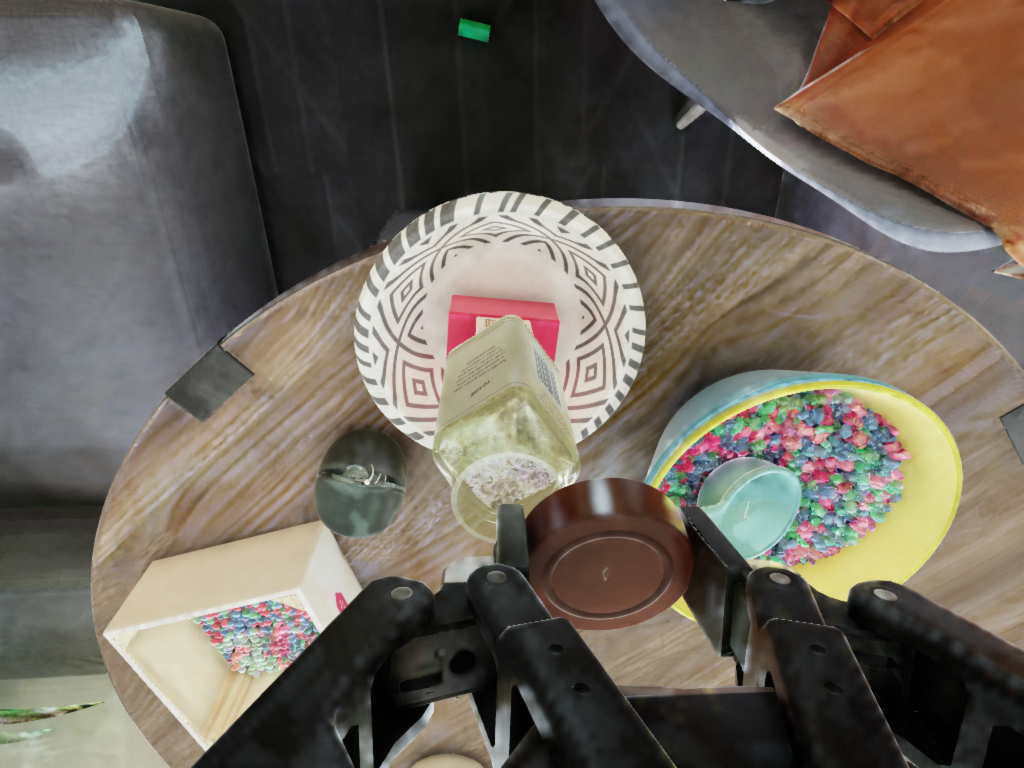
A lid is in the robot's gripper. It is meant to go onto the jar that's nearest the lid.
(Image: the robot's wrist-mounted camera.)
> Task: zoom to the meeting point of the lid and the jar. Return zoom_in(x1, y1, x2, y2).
zoom_in(430, 270, 910, 750)
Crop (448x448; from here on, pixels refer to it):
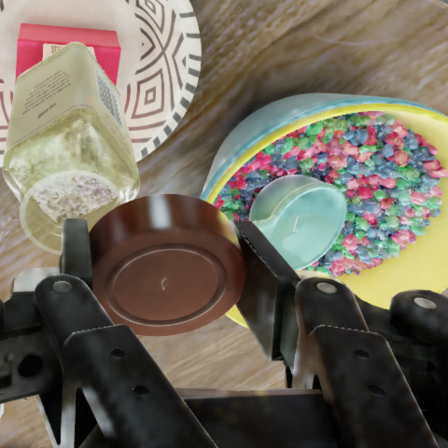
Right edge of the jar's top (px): (127, 208)
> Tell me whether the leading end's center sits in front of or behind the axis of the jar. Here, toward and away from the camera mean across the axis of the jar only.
In front
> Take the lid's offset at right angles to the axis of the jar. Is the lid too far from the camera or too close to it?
Too close to the camera, by 9.9 mm.
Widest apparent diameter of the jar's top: 108 px
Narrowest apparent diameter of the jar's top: 86 px
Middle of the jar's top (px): (73, 215)
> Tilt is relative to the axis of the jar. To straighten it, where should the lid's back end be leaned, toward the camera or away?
It should be leaned toward the camera.
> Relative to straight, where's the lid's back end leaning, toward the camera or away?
It's leaning away from the camera.
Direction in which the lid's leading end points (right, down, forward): [-0.03, -0.54, 0.84]
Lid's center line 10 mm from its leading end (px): (164, 279)
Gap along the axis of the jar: 34.0 mm
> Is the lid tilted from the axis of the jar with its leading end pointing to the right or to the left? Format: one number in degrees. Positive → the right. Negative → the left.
+1
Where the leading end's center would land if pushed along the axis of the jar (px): (142, 183)
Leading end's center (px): (158, 252)
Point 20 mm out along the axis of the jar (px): (75, 254)
